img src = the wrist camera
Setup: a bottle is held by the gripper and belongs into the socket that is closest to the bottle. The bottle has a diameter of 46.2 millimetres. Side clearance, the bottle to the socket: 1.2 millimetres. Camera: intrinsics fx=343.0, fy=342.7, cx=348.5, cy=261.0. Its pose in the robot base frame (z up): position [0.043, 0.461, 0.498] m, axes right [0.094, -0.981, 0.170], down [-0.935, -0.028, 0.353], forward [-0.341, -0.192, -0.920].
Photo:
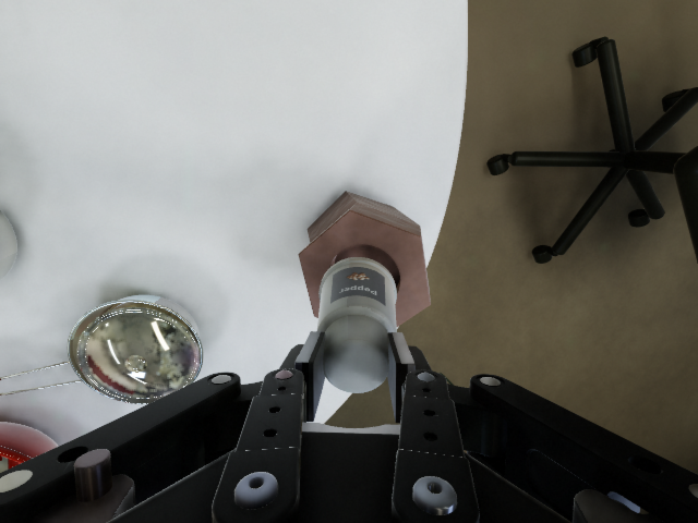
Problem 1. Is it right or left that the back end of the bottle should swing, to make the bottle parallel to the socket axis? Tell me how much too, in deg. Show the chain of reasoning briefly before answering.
Leading end at [357, 292]
50 mm back along its center line: [356, 339]
If it were straight, that would be at [341, 335]
The difference has a component of 15.7 px right
At about 2.13 px/mm, that's 15.7 / 2.13 = 7.4 mm
Its back end leans asin(7.4 / 50) = 9° that way, so its leading end points left
So: Left, 9°
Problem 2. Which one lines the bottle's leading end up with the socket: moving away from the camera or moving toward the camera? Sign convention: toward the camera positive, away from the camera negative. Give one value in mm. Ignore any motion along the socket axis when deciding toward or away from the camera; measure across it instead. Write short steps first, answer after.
Leading end at [357, 292], socket at [363, 279]
Gap along the axis ≈ 21.9 mm
Pushed straight in, it lands at [362, 278]
Its miss has a component of 0.4 px toward the camera
Scale that way ≈ 1.38 px/mm
Offset = 0.4 / 1.38 = 0.3 mm
So: -0.3
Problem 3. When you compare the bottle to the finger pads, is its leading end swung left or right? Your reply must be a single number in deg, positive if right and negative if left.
0
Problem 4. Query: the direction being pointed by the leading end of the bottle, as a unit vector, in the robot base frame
[0.03, -0.20, -0.98]
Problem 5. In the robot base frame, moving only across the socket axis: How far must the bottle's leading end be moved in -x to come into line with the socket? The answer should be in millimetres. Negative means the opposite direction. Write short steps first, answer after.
Move right ≈ 0.6 mm, along [-0.22, -0.92, 0.34]
Move away from the camera ≈ 0.3 mm, along [-0.97, 0.21, -0.08]
x: 0.6 × -0.22 + 0.3 × -0.97 = -0.4 mm
So: +0.4
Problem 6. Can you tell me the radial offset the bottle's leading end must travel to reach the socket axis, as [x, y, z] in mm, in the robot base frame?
[-0.4, -0.5, 0.2]
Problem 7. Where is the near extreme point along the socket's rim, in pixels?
[375, 246]
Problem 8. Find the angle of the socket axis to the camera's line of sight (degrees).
23°
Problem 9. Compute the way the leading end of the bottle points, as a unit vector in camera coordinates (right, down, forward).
[0.04, -0.37, 0.93]
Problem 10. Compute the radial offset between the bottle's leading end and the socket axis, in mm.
0.6 mm
